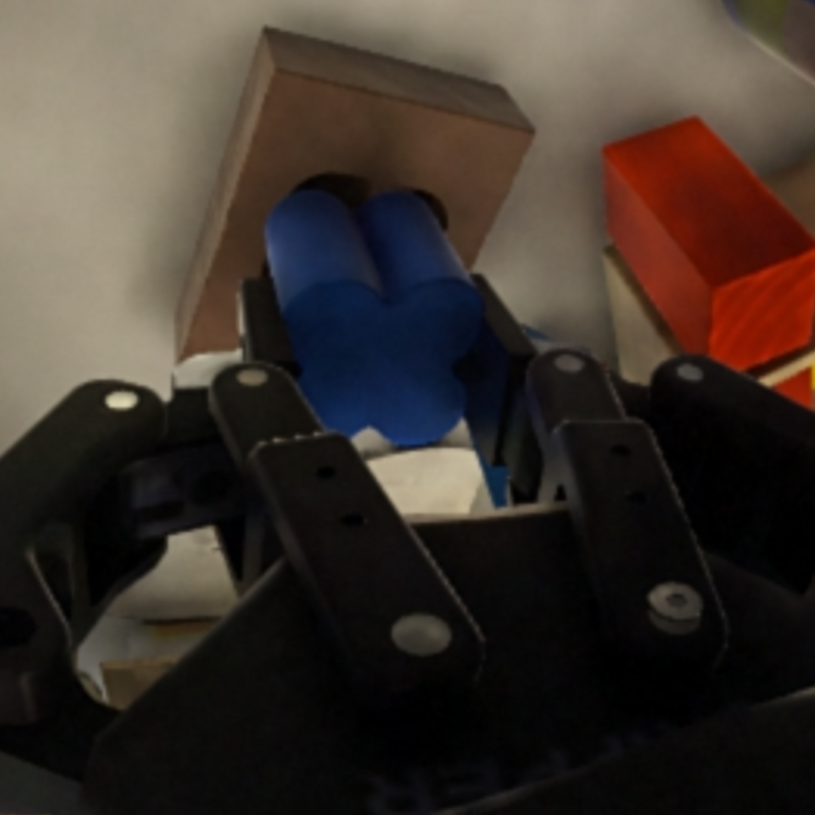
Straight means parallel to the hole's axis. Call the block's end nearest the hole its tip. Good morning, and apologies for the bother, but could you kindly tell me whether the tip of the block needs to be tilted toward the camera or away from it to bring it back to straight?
Toward
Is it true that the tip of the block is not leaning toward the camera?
Yes
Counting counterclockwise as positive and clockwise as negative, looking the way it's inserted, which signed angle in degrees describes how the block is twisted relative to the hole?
13°
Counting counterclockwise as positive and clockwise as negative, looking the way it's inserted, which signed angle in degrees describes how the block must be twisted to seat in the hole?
-13°
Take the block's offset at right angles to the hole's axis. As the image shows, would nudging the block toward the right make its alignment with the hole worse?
No
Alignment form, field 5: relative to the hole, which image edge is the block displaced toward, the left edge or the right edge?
Left edge
